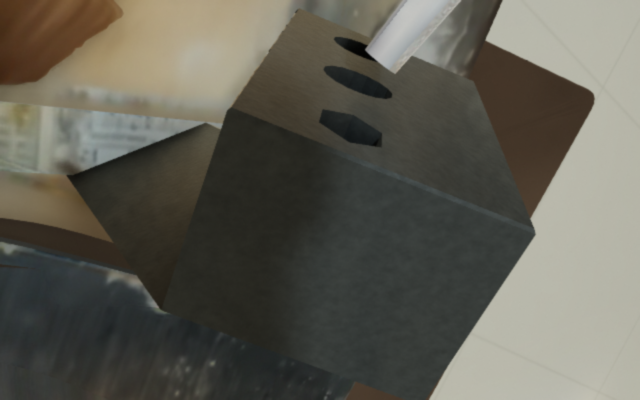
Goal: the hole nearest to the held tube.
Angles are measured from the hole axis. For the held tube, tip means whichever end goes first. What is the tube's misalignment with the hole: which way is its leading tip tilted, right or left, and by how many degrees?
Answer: Left, 16 degrees
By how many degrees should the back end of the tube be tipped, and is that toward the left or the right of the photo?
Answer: 16°, toward the left.
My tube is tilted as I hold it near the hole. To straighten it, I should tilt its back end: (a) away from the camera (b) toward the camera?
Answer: b
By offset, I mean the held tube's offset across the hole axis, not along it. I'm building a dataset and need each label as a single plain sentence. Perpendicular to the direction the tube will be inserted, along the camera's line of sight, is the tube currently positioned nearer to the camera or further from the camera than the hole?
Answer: It is positioned nearer to the camera.
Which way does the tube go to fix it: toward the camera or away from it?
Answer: Away from the camera, 1.1 mm.
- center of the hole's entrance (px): [358, 81]
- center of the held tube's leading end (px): [379, 62]
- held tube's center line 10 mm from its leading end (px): [421, 12]
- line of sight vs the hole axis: 74°
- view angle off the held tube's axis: 82°
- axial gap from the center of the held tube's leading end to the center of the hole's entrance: 4.8 mm
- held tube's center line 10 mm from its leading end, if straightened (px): [405, 3]
